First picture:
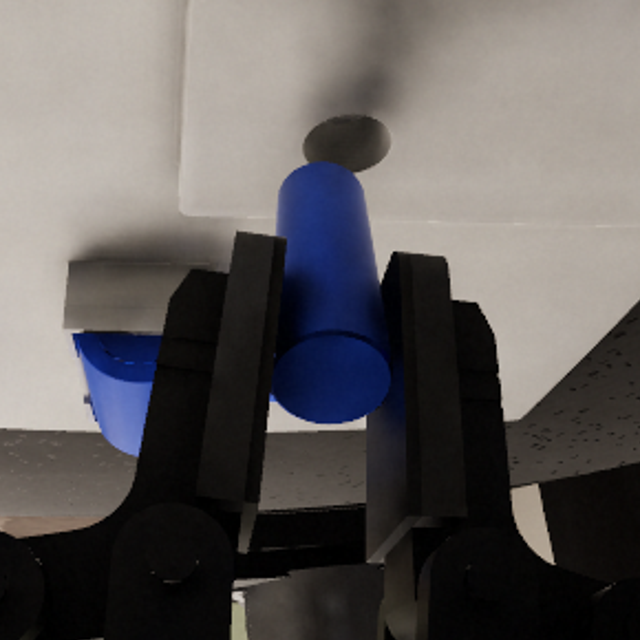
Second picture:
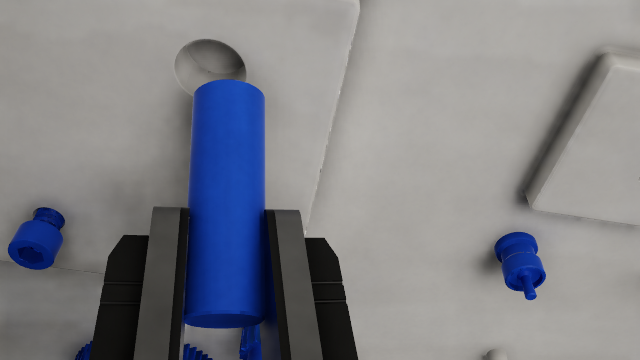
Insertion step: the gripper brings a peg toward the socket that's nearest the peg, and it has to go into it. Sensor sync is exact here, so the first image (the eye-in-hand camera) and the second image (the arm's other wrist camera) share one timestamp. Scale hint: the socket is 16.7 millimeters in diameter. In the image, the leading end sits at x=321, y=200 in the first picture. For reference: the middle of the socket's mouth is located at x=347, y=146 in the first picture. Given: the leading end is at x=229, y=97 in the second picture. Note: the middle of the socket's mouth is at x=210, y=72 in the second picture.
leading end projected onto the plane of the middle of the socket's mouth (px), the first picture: x=315, y=150
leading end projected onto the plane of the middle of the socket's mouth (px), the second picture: x=236, y=70
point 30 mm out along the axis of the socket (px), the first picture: x=368, y=281
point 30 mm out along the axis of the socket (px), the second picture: x=186, y=149
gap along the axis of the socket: 11.9 mm
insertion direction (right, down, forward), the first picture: [-0.09, -0.81, 0.57]
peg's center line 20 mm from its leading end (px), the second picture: x=227, y=180
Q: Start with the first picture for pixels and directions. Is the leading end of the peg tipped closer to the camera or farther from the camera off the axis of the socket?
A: farther
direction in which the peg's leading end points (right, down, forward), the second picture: [-0.04, -0.91, 0.41]
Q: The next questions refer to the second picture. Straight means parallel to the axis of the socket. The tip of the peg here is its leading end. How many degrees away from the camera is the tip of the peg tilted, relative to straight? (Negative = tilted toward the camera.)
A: -23°
